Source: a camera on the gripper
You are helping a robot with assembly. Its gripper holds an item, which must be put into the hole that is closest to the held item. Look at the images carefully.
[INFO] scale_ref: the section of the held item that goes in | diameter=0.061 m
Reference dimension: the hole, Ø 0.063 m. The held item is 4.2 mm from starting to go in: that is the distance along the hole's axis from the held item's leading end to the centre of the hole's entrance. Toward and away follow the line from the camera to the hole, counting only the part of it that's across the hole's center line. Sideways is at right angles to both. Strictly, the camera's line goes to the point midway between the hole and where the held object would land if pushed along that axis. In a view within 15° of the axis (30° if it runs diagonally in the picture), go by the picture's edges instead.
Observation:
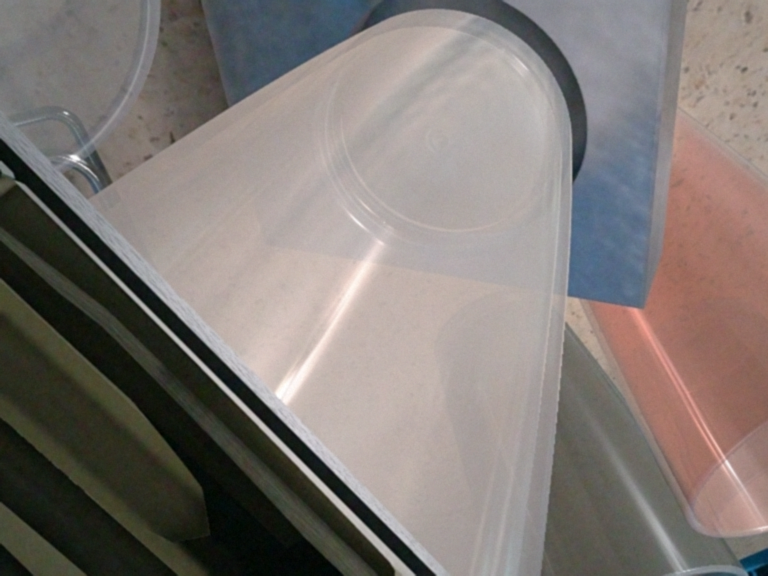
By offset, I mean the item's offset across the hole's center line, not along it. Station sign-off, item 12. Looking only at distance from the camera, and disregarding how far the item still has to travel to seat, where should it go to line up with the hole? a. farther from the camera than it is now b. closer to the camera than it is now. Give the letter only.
b

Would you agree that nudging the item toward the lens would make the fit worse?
No

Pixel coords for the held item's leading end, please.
(444, 134)

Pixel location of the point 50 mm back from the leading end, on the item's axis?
(376, 247)

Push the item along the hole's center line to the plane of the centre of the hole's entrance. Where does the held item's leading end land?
(450, 126)

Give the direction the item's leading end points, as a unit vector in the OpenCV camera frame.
[0.31, -0.56, 0.77]

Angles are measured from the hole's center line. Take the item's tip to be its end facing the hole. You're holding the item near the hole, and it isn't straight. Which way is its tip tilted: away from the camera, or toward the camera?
away

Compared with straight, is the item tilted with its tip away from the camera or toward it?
It's tilted with its tip away from the camera.

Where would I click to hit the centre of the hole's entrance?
(453, 121)

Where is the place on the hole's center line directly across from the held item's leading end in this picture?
(446, 129)

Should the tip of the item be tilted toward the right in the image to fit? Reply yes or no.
yes

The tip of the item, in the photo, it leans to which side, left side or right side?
left
